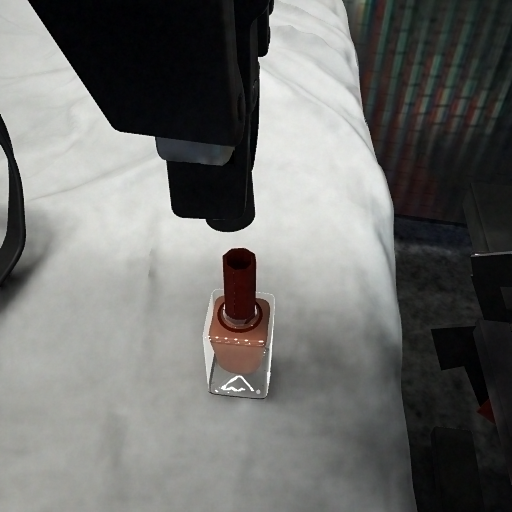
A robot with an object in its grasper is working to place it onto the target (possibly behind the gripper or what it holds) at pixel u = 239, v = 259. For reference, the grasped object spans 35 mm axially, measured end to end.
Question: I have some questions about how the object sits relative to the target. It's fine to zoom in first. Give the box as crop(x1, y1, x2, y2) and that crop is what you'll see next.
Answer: crop(170, 190, 280, 300)
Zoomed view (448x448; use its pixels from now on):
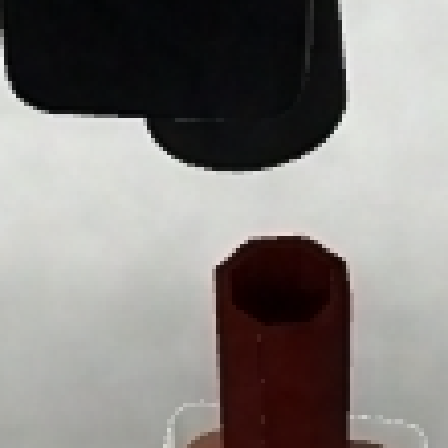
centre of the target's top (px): [282, 285]
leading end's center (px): [245, 104]
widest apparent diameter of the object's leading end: 205 px
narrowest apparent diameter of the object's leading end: 134 px
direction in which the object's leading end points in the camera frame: [0.06, 0.70, 0.72]
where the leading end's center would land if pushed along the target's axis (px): [250, 266]
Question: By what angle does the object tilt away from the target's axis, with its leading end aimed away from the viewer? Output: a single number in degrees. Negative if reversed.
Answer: -1.0
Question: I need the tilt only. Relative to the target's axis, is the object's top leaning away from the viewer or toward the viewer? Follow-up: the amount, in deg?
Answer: 1.0° away
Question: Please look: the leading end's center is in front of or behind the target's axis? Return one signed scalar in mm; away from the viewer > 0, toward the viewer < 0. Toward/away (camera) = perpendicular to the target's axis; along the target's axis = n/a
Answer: 2.3
